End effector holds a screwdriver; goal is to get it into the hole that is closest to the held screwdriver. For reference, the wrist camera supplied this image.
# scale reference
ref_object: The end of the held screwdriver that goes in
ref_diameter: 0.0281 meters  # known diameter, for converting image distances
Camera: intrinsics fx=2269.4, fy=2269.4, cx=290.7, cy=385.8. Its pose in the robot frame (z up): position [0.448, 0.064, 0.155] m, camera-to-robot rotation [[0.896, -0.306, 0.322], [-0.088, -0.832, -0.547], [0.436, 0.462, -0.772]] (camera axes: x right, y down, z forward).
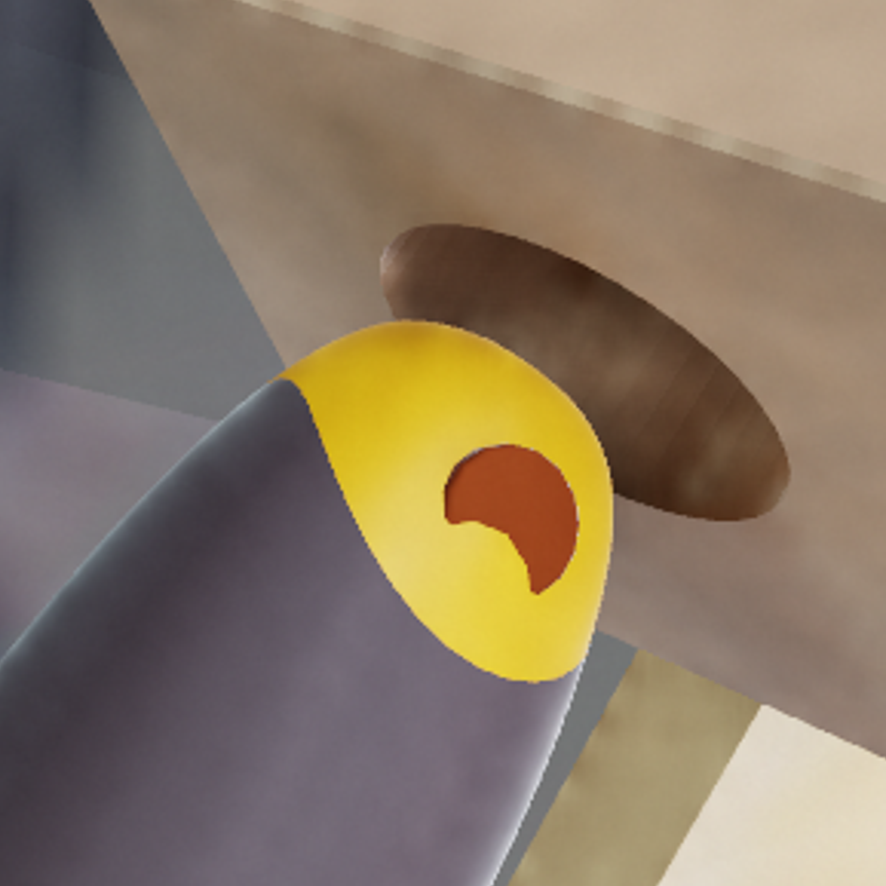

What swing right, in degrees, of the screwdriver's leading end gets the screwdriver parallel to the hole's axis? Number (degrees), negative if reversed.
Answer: -0.1
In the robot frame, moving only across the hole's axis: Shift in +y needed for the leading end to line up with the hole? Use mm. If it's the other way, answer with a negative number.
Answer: -5.8
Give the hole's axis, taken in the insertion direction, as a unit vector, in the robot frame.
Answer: [0.83, 0.42, -0.38]
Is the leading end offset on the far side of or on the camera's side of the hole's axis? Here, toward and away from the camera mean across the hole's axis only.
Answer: camera's side
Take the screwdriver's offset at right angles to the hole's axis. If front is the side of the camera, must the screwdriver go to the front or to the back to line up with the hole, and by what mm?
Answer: To the back, 5.3 mm.
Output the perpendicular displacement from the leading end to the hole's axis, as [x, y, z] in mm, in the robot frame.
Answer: [2.5, -5.8, -0.9]
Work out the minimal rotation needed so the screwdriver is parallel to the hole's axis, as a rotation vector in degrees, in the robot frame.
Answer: [0, 0, 0]
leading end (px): (506, 381)
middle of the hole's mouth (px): (577, 378)
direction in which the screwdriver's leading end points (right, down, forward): [0.54, -0.78, 0.32]
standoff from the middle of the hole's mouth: 4.9 mm
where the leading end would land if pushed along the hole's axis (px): (548, 317)
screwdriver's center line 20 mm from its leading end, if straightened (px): (324, 657)
